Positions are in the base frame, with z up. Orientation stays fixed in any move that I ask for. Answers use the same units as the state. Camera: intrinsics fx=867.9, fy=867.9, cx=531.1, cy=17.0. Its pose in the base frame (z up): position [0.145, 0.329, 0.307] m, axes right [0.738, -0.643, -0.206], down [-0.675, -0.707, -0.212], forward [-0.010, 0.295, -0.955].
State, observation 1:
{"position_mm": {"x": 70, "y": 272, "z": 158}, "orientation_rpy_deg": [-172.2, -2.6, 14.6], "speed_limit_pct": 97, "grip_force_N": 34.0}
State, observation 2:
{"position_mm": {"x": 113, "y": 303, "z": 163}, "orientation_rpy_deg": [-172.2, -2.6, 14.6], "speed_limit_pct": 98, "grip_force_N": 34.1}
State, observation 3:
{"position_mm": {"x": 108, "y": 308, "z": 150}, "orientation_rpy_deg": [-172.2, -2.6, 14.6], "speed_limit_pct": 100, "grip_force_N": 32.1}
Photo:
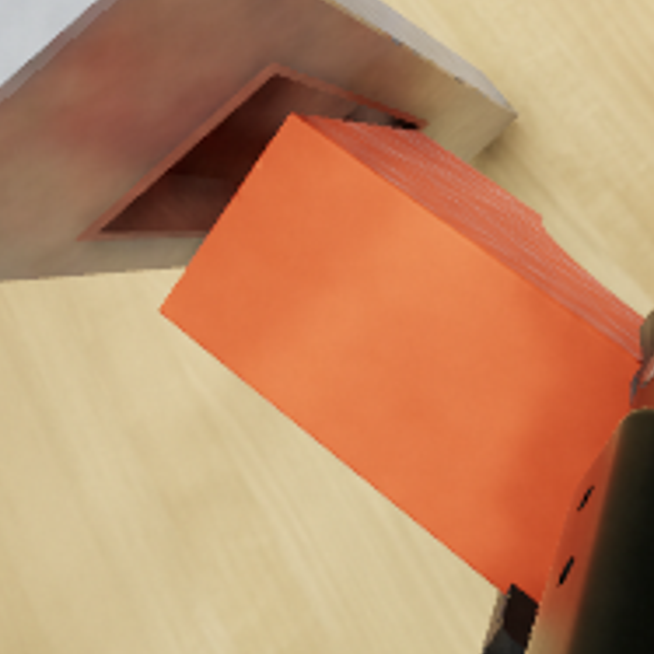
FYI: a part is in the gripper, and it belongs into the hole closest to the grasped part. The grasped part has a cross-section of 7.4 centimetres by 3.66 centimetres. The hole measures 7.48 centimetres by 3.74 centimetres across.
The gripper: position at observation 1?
{"x": 70, "y": 272, "z": 158}
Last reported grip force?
32.1 N
